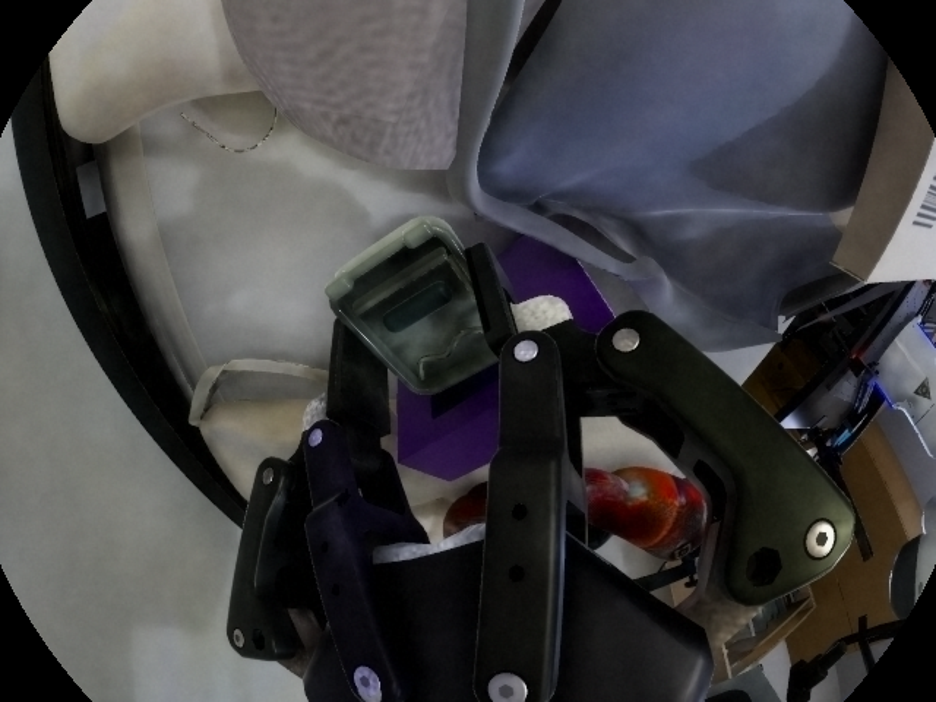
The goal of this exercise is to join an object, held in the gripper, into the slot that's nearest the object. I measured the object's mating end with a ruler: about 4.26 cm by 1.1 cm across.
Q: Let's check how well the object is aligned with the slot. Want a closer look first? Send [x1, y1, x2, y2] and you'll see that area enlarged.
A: [290, 210, 580, 500]
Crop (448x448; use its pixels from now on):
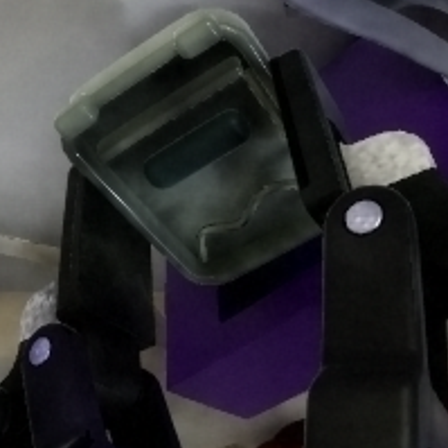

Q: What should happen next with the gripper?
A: Tilt the object's tail end 13° down in the image and 3° farther from the camera, pivoting on its leading end. Turn it 6° clockwise, as seen from its tail end. Shift the object 3 mm down in the image and 2 mm closer to the camera. Then slide it straight in.
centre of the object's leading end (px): (277, 242)
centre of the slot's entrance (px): (282, 263)
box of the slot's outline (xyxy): [216, 195, 362, 324]
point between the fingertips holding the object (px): (201, 136)
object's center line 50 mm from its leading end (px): (152, 81)
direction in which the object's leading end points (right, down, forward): [0.48, 0.63, 0.61]
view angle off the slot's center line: 50°
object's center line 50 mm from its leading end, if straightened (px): (108, 123)
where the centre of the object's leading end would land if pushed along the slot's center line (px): (286, 248)
